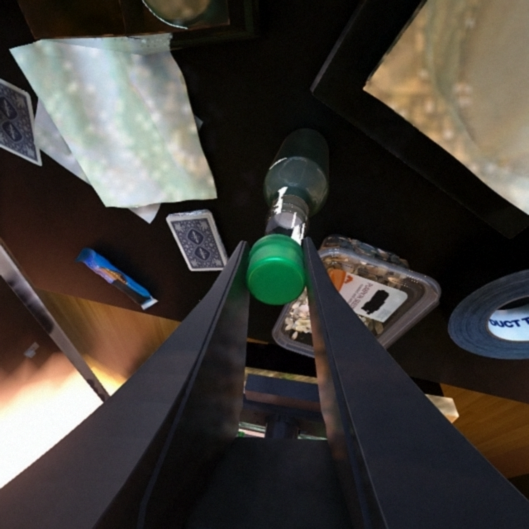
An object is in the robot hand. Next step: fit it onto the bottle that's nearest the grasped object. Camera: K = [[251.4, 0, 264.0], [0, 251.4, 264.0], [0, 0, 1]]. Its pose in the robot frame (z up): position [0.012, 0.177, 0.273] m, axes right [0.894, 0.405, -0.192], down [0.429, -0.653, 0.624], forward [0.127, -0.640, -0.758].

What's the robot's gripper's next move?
Swing the object's back end 6.3° left and 6.5° away from the camera, pivoting on its leading end. Shift the object 2.2 mm away from the camera. Then guide it straight on.

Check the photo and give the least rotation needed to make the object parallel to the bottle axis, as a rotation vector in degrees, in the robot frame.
[8, -4, 0]

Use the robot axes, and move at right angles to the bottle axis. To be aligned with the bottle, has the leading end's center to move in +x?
Yes

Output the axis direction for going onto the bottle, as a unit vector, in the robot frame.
[0.00, 0.00, -1.00]
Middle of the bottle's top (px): x=282, y=241
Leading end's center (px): x=276, y=258
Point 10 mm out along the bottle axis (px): x=279, y=252
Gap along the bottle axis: 17.8 mm
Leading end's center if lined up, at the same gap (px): x=277, y=262
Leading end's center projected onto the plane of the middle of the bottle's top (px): x=282, y=237
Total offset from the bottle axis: 2.3 mm
